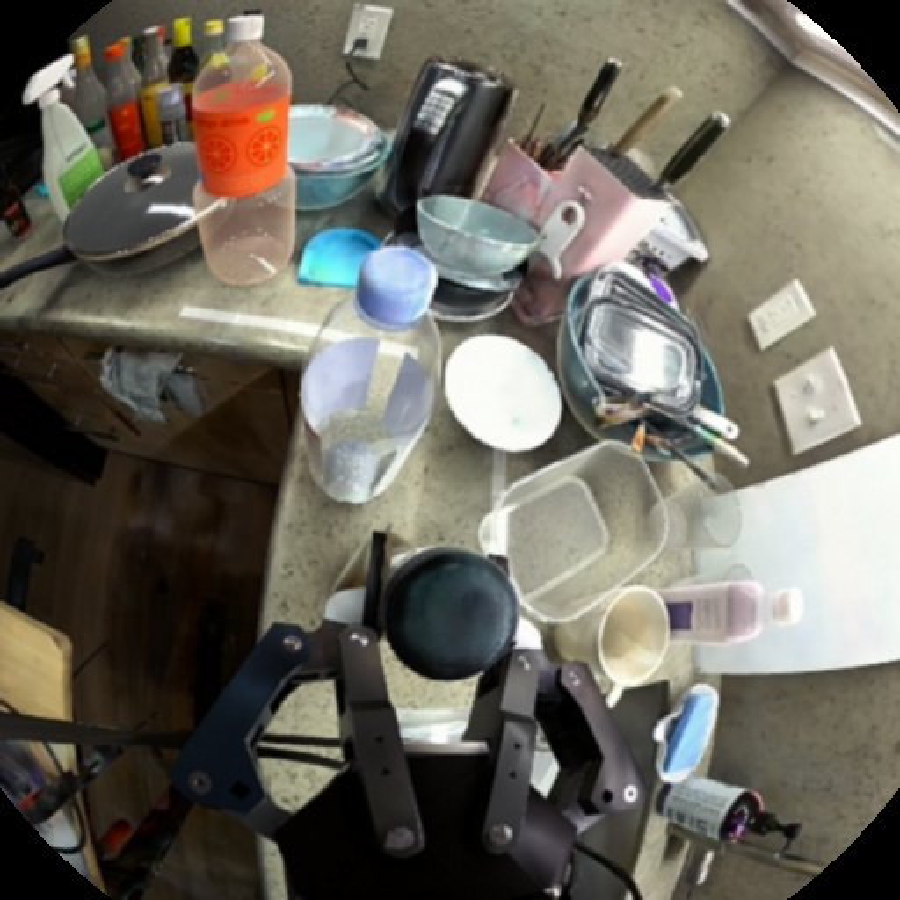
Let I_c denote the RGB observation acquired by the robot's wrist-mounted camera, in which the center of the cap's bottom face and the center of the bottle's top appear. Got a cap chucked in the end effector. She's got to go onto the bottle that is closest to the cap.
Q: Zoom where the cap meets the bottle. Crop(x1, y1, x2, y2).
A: crop(310, 460, 550, 700)
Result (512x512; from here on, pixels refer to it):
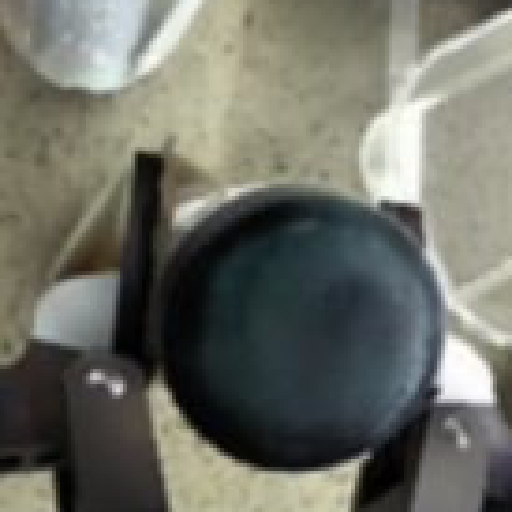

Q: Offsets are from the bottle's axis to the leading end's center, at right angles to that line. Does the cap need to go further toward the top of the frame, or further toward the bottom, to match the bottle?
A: Further toward the top

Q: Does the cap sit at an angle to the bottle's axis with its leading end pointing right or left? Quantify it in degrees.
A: right, 3 degrees

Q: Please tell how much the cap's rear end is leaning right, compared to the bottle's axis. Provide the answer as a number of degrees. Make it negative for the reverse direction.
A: -3

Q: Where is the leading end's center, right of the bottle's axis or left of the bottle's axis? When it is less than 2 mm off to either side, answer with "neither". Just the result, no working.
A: left

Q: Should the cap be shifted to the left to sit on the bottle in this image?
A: No

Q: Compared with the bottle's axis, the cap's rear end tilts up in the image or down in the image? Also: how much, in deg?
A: down, 13 degrees

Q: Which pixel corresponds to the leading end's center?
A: (287, 315)

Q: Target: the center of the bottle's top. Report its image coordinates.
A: (266, 280)

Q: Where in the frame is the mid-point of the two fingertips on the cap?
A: (268, 202)

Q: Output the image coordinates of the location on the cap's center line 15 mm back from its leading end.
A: (313, 344)

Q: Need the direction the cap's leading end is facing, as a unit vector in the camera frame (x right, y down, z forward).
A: [-0.24, 0.12, 0.96]

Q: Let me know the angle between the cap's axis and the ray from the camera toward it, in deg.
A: 21 degrees

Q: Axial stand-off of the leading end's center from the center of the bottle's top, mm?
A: Can't tell exactly when looking along the axis: about 9 to 25 mm. A side view would help.

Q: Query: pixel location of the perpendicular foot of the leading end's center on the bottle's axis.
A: (305, 282)

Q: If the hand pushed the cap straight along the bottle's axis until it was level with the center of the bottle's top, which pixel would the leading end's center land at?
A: (250, 308)
